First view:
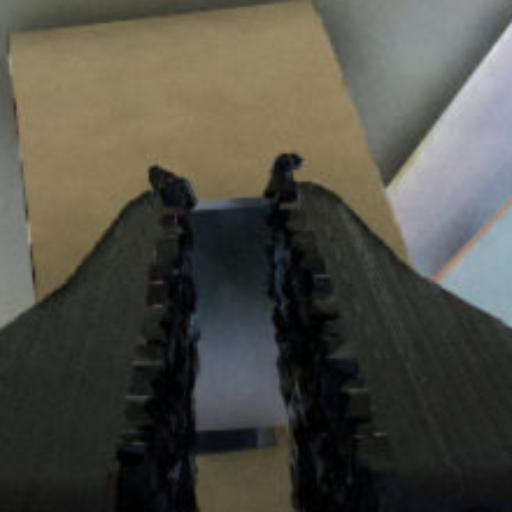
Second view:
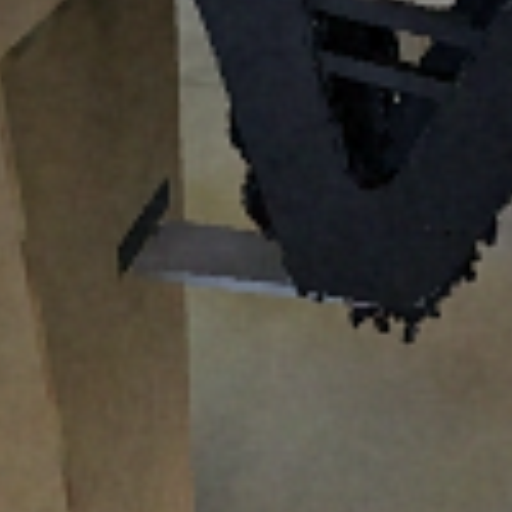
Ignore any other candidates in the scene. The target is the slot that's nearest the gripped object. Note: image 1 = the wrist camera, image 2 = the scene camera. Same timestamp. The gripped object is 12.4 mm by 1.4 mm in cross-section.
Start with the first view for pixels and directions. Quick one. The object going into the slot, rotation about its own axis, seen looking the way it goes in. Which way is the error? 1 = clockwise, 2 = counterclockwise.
1
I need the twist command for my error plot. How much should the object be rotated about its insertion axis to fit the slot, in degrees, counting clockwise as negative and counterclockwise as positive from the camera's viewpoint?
4°
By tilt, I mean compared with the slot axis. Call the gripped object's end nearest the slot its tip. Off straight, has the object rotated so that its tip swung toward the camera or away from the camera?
Away from the camera
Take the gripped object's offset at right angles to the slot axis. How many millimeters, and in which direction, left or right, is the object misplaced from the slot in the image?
5.4 mm, right
